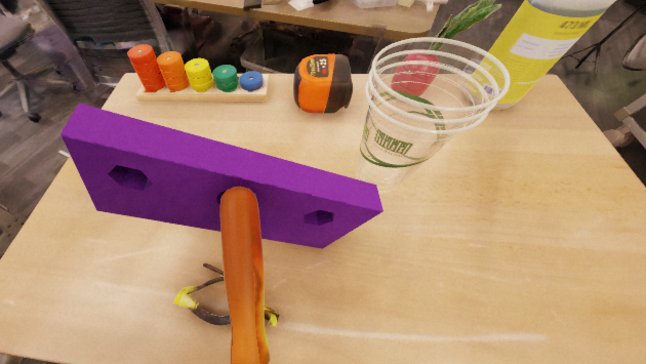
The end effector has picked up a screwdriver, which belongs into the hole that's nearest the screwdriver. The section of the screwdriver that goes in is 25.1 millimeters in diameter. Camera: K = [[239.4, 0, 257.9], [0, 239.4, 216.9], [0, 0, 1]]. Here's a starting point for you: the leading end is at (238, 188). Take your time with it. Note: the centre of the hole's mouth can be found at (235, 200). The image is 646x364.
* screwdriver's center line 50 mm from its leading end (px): (242, 265)
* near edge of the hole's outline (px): (236, 189)
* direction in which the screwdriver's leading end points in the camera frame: [-0.07, -0.98, 0.21]
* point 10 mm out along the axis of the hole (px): (234, 212)
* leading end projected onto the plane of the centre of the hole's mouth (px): (238, 185)

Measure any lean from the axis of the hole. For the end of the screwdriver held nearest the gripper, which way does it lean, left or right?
right

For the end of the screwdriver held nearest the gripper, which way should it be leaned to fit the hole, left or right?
left

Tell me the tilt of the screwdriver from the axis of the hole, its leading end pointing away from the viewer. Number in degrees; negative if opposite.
-16.1

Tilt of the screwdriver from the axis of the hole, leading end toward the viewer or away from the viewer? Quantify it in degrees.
toward, 16.1°

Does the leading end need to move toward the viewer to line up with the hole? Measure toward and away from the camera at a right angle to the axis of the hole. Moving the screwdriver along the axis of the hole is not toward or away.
no

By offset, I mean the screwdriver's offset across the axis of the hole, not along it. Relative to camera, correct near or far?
Far
